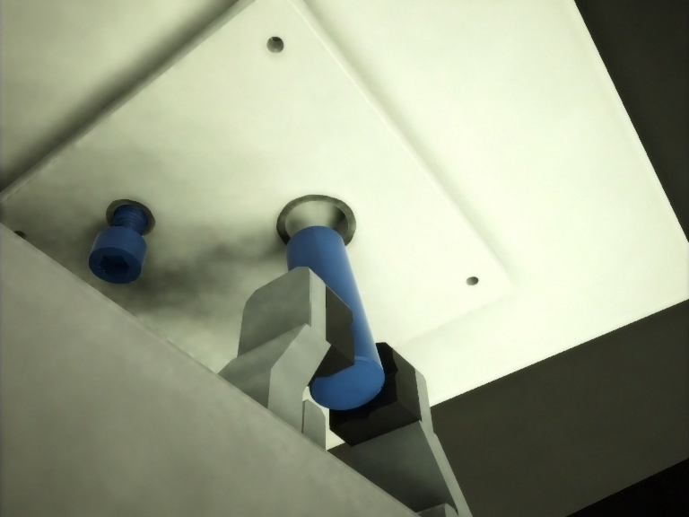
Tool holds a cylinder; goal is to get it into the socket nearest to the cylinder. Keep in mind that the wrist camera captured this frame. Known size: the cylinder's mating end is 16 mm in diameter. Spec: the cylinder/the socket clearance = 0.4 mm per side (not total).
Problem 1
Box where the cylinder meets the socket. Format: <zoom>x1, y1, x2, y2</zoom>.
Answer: <zoom>150, 140, 440, 430</zoom>
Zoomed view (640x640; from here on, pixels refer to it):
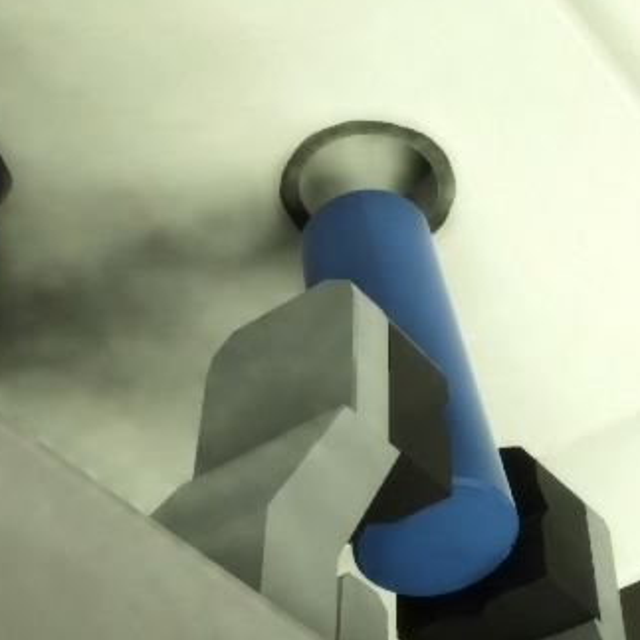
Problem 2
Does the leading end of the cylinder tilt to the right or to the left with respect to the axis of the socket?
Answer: left
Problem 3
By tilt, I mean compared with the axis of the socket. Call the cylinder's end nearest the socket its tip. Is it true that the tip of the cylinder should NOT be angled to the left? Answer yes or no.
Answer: yes
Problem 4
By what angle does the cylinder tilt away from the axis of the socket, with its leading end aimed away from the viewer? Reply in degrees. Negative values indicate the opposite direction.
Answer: 6
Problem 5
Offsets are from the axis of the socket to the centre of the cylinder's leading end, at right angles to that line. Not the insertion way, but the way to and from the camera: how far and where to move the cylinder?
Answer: 3.5 mm closer to the camera
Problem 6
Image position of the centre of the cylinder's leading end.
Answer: (364, 242)
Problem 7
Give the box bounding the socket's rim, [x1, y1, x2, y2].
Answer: [299, 134, 437, 242]
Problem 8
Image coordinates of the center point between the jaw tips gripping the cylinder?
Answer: (419, 417)
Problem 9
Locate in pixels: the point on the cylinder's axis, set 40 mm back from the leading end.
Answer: (423, 474)
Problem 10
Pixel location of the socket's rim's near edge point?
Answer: (369, 133)
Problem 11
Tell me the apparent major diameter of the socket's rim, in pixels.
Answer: 139 px
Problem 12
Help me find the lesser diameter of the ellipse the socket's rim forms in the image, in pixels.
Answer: 107 px
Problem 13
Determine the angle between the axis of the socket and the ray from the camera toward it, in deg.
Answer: 39°
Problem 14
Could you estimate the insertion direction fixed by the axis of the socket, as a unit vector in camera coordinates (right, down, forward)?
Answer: [-0.03, -0.67, 0.74]
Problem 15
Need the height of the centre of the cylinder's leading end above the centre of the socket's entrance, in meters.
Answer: 0.0057 m
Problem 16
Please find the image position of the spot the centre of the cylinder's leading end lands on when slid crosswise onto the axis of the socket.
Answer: (368, 220)
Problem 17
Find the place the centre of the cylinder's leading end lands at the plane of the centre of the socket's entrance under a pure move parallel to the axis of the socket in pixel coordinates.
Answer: (364, 211)
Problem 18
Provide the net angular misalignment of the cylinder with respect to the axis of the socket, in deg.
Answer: 11°
